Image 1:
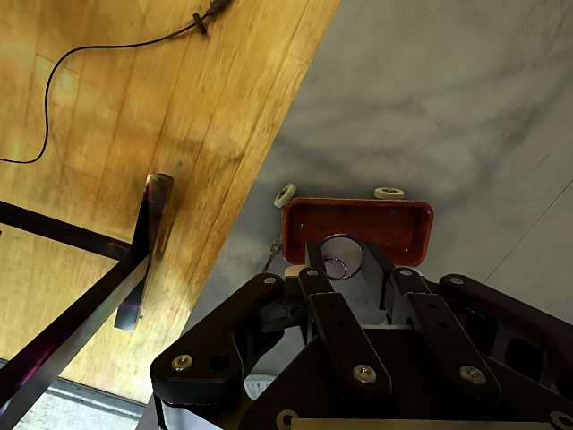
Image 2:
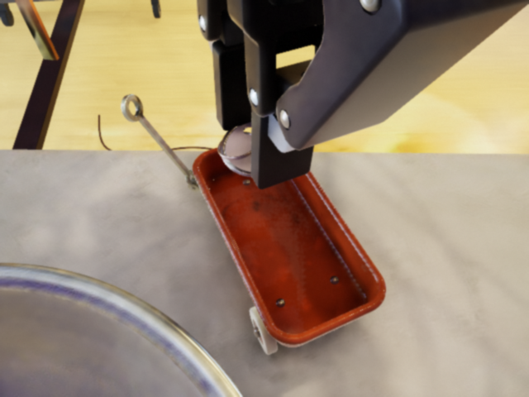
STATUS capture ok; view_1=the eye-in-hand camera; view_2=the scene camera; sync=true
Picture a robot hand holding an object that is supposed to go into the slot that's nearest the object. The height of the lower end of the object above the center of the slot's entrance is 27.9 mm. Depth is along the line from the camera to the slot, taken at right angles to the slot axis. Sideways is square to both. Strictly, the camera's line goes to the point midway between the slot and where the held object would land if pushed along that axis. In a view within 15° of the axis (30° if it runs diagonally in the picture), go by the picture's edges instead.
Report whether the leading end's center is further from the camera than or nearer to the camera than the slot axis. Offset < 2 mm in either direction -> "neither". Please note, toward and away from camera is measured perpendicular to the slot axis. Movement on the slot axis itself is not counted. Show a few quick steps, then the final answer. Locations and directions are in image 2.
Image 2: leading end at (258, 147), slot at (280, 219)
Image 1: leading end at (337, 256), slot at (356, 235)
Let g be the gap along the axis, d the offset away from image 2's camera, and s the offset to the right in image 2
s ≈ -8.8 mm
In image 2 it looks 27.6 mm out along the axis: 0.56 g + 0.83 d + 0.03 s = 27.6
In image 1 it looks 6.1 mm out along the axis: 0.45 g - 0.74 d - 0.5 s = 6.1
Solving: g = 28.0 mm, d = 14.7 mm
=> further

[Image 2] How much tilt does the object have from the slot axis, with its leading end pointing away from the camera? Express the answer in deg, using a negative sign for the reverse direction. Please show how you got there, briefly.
Leading end at (258, 147)
10 mm back along its center line: (257, 130)
If it were straight, that would be at (257, 129)
The difference has a component of 0.6 px nearer to the camera
At about 1.9 px/mm, that's 0.6 / 1.9 = 0.3 mm
Its tail end leans asin(0.3 / 10) = 2° that way, so its leading end points further from the camera
=> 2
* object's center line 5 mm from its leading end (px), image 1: (338, 261)
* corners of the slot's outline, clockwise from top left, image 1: (287, 202), (432, 206), (420, 265), (285, 262)
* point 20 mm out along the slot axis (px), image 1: (363, 248)
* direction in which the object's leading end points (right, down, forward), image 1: [0.00, -0.38, 0.93]
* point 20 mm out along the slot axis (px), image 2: (281, 189)
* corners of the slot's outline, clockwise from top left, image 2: (193, 159), (278, 130), (387, 293), (282, 342)
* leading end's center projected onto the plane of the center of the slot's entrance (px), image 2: (259, 191)
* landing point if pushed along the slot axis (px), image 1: (331, 237)

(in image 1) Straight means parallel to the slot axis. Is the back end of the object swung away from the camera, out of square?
Yes

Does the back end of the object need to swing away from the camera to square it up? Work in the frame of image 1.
No
